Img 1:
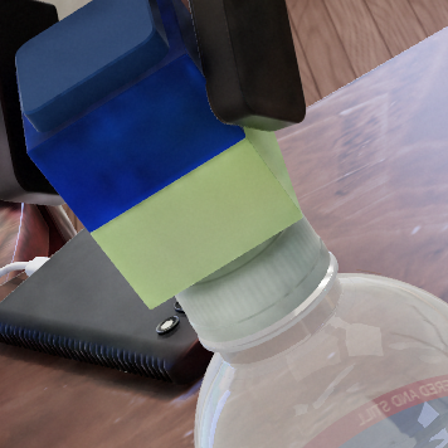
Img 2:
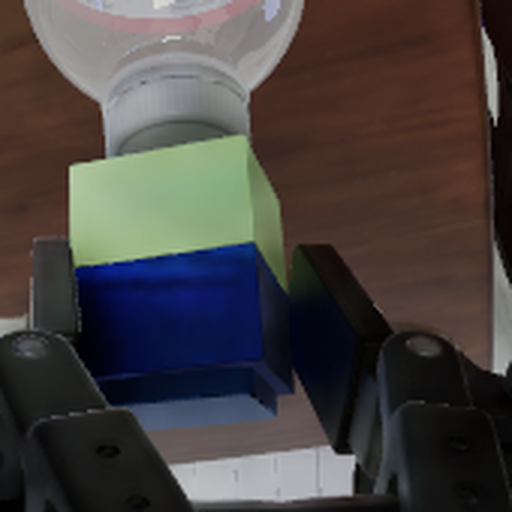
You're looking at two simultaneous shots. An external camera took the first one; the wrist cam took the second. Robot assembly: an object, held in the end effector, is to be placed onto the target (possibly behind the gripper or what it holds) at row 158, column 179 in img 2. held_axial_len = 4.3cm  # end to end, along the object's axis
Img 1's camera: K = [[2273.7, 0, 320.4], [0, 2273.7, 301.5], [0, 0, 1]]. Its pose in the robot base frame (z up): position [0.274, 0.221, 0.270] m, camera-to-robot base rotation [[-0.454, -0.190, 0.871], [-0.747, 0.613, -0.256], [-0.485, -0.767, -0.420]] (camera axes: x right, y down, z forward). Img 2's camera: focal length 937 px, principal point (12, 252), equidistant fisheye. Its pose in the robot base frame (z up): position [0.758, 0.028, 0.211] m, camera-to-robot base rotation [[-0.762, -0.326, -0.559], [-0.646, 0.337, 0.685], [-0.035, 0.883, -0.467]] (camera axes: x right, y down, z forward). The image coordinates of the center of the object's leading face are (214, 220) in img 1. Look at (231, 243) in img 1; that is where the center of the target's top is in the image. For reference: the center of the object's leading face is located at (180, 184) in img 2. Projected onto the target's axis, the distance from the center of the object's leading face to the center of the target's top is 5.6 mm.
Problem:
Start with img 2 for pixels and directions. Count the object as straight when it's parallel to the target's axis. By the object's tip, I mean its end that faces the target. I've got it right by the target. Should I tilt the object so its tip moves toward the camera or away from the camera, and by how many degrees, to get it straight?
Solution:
Tip away from the camera, 8°
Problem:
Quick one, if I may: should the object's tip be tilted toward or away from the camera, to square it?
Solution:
Away
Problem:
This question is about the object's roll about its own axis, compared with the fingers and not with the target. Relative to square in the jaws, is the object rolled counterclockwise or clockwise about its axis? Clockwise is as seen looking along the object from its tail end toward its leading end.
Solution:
Counterclockwise
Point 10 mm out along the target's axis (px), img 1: (203, 199)
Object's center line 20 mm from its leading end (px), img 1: (155, 140)
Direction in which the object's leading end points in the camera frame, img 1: [0.50, 0.68, 0.53]
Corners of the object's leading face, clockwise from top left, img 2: (68, 165), (244, 132), (279, 201), (127, 225)
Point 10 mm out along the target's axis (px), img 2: (182, 203)
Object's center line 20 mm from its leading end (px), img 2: (186, 286)
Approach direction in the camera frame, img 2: [0.03, -0.88, 0.47]
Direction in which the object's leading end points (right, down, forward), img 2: [0.01, -0.94, 0.34]
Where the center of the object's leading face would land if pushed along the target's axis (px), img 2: (178, 159)
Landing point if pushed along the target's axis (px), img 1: (230, 244)
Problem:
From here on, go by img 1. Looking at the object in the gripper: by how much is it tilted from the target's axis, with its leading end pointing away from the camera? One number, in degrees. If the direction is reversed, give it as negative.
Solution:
7
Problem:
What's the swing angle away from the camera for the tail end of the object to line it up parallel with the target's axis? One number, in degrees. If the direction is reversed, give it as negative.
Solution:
7
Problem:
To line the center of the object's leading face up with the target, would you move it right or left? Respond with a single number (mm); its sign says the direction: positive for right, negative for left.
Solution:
0
